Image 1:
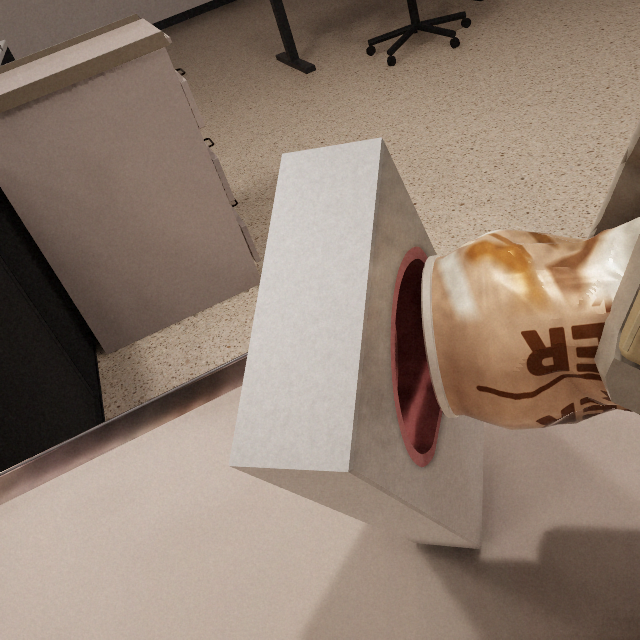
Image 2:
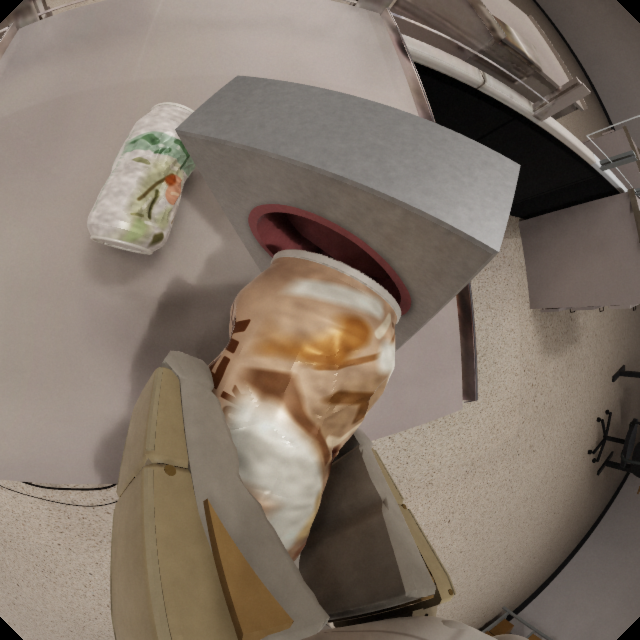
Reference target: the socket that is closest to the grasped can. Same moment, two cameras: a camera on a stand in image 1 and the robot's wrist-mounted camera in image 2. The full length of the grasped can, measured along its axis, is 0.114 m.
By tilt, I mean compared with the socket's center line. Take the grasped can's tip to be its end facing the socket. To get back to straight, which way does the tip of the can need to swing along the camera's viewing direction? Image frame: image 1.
Away from the camera
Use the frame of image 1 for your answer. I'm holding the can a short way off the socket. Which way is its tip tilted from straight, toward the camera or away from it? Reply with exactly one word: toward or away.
toward
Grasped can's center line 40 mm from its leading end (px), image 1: (565, 322)
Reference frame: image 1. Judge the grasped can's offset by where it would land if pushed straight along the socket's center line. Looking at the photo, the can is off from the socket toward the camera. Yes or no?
No
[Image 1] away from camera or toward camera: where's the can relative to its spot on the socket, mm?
away from camera, 5.0 mm
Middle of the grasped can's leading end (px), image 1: (440, 336)
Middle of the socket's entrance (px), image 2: (325, 267)
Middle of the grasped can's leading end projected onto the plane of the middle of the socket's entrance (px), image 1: (425, 337)
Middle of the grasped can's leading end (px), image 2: (336, 288)
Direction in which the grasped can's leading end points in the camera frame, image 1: [-0.93, 0.12, 0.36]
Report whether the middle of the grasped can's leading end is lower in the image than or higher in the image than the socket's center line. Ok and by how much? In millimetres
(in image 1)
Higher, 6.1 mm
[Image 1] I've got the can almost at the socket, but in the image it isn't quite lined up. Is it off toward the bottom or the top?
top
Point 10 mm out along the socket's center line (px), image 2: (312, 288)
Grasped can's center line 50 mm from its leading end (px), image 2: (279, 405)
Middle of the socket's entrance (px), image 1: (422, 355)
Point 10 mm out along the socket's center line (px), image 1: (452, 354)
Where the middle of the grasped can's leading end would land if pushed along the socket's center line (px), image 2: (342, 278)
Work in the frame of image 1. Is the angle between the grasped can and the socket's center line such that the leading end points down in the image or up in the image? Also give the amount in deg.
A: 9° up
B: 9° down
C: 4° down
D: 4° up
C
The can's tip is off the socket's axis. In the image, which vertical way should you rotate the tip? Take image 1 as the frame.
Up
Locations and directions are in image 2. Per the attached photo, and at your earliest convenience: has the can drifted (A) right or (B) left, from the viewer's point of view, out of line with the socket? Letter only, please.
A
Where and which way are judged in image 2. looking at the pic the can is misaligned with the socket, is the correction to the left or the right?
to the left
